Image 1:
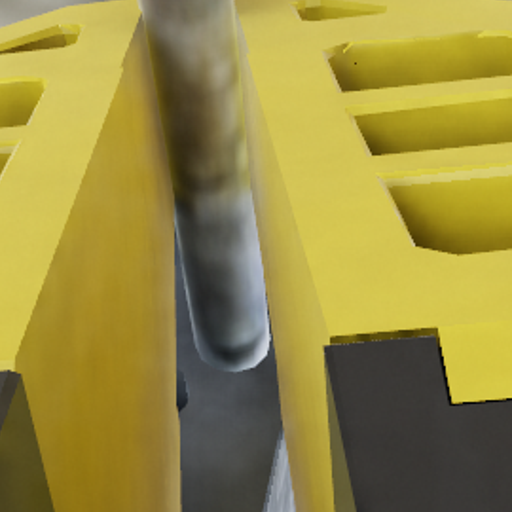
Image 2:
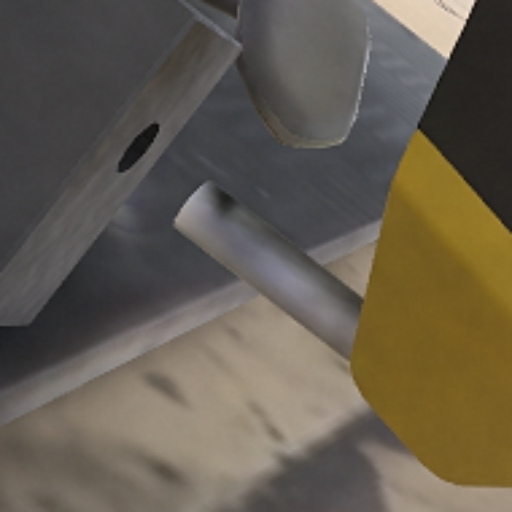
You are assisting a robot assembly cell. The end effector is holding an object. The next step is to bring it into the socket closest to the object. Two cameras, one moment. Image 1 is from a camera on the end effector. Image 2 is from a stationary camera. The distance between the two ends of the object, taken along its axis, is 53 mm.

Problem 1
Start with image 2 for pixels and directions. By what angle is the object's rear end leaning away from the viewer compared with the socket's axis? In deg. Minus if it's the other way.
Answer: 1

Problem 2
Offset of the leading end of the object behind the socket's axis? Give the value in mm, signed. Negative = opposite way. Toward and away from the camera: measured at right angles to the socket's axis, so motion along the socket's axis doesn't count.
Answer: -7.7

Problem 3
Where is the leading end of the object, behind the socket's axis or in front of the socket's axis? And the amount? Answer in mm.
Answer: in front, 7.7 mm
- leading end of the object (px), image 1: (232, 342)
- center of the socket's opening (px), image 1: (151, 391)
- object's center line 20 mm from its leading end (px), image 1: (212, 191)
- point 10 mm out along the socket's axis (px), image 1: (139, 327)
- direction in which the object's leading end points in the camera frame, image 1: [0.12, 0.59, 0.80]
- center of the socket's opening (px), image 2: (138, 147)
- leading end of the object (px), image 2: (193, 203)
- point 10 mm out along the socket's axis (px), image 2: (216, 209)
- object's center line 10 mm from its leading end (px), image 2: (275, 267)
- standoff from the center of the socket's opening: 9.4 mm
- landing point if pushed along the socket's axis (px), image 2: (115, 143)
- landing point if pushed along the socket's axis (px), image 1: (238, 401)
